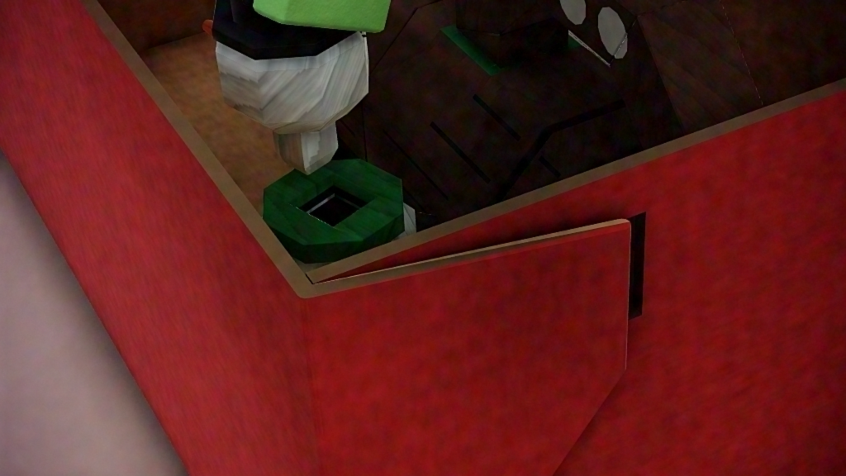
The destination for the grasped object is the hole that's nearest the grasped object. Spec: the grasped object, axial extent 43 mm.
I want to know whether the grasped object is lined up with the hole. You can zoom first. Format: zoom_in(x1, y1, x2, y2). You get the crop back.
zoom_in(150, 0, 410, 260)
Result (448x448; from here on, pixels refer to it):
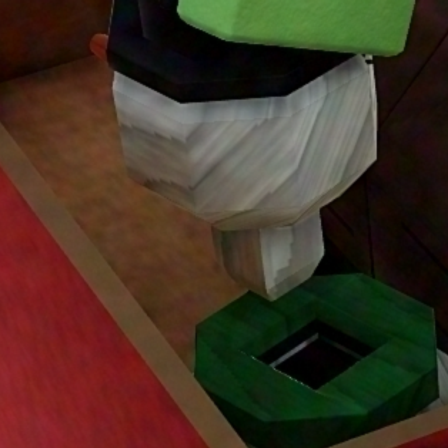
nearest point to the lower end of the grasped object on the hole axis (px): (306, 266)
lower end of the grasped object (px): (273, 280)
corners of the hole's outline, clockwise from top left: (244, 348), (314, 303), (384, 339), (314, 386)
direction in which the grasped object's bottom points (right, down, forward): [0.07, 0.78, 0.62]

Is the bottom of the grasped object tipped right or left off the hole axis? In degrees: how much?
1.1° right
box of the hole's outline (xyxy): [244, 303, 384, 386]

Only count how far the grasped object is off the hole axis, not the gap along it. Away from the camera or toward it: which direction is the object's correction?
Away from the camera.

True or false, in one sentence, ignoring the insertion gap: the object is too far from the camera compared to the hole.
False, it is not too far from the camera.
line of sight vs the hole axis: 53.8°
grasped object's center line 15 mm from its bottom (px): (256, 157)
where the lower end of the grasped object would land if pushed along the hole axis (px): (282, 358)
